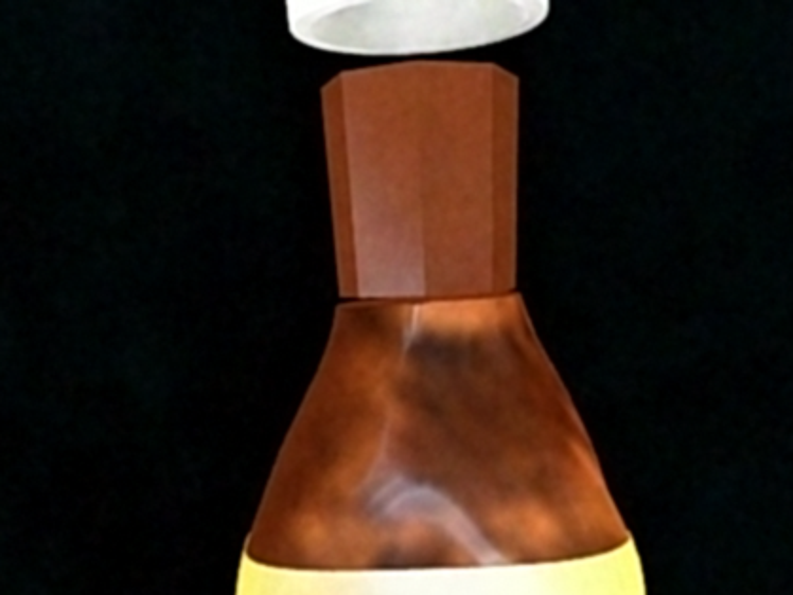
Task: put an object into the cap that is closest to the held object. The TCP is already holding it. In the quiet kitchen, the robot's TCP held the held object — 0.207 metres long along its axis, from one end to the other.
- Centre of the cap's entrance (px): (418, 25)
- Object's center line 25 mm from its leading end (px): (428, 321)

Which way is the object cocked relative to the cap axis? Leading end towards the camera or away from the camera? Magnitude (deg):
0.9° away
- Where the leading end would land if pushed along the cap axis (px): (416, 29)
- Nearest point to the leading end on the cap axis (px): (420, 80)
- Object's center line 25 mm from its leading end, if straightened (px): (430, 320)
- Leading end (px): (419, 82)

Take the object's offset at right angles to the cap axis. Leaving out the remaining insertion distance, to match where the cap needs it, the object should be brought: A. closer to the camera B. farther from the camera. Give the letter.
A
